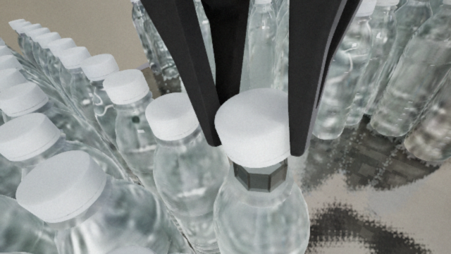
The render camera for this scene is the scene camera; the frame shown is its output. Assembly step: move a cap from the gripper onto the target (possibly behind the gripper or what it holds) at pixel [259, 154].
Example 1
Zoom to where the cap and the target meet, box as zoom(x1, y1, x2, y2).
zoom(210, 90, 320, 200)
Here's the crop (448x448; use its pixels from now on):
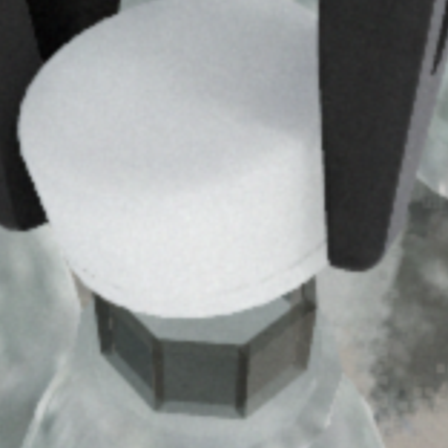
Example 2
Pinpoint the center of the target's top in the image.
(203, 263)
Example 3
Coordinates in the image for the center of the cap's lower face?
(203, 197)
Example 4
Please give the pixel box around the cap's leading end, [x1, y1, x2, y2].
[60, 100, 363, 322]
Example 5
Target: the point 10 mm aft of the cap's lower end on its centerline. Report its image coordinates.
(182, 116)
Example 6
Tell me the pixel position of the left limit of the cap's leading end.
(60, 213)
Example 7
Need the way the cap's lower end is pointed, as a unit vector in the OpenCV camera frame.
[0.29, 0.73, 0.62]
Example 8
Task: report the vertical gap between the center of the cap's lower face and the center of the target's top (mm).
8.8 mm
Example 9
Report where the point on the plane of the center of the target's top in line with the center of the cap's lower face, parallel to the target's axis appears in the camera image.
(203, 258)
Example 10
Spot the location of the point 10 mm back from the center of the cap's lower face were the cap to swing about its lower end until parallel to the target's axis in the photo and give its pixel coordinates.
(204, 114)
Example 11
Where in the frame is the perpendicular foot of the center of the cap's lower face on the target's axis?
(204, 201)
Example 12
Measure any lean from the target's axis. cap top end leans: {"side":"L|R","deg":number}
{"side":"L","deg":10.8}
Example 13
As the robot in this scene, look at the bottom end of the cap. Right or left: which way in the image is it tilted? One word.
right
